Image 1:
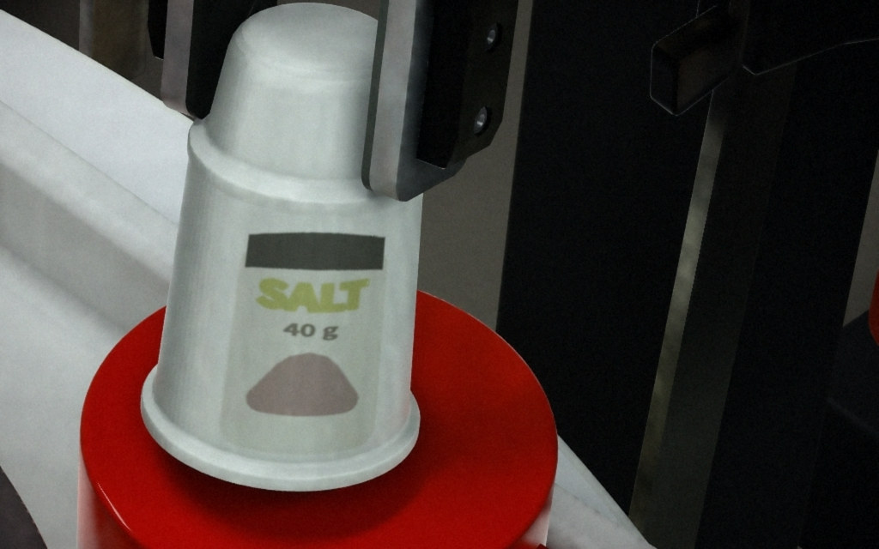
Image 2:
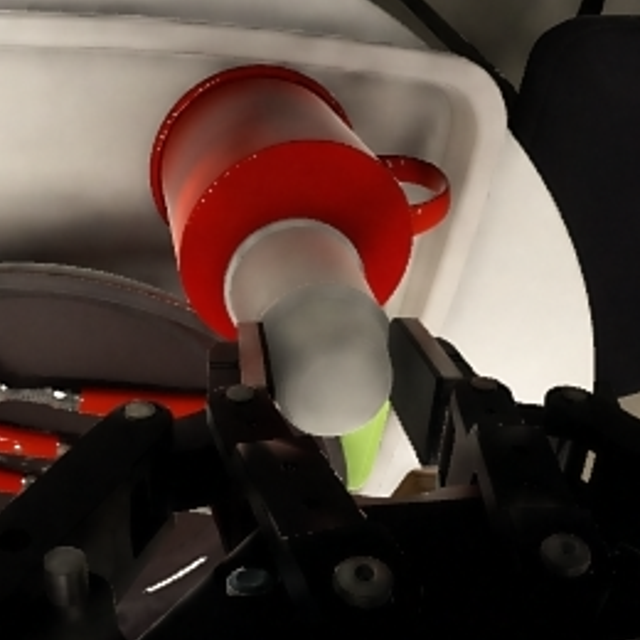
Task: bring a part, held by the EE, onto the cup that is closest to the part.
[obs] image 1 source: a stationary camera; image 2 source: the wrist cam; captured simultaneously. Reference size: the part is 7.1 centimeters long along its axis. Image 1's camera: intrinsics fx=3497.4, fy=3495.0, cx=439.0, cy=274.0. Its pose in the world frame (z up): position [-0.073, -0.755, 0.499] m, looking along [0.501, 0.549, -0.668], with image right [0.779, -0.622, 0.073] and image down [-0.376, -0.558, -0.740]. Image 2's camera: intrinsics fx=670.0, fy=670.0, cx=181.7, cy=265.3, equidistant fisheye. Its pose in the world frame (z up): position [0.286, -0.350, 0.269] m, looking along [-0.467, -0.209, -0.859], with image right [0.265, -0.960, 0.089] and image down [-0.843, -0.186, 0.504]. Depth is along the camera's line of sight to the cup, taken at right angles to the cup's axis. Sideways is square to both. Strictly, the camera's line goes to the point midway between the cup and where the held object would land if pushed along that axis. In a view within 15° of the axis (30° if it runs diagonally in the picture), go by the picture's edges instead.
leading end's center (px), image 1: [279, 417]
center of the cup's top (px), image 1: [320, 428]
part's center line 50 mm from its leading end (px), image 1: [308, 150]
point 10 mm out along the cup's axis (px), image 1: [323, 385]
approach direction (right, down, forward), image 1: [-0.07, 0.74, 0.67]
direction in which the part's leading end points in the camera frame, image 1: [-0.11, 0.87, 0.48]
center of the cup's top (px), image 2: [301, 256]
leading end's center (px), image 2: [294, 286]
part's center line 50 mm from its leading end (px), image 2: [322, 353]
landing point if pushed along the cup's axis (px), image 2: [290, 276]
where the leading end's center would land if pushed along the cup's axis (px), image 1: [278, 444]

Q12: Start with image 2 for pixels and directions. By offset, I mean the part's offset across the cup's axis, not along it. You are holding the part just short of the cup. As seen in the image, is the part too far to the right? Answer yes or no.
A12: No

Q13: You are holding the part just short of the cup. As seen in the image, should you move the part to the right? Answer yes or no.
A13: Yes

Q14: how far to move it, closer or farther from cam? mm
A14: closer, 6 mm

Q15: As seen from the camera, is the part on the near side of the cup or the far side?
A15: far

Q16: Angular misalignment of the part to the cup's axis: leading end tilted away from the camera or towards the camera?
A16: away

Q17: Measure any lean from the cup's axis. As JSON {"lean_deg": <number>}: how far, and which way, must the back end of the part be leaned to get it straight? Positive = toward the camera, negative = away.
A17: {"lean_deg": -13.4}

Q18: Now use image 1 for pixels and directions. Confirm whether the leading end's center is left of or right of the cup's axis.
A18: left

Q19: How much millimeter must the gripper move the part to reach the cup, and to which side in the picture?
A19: 7 mm to the right
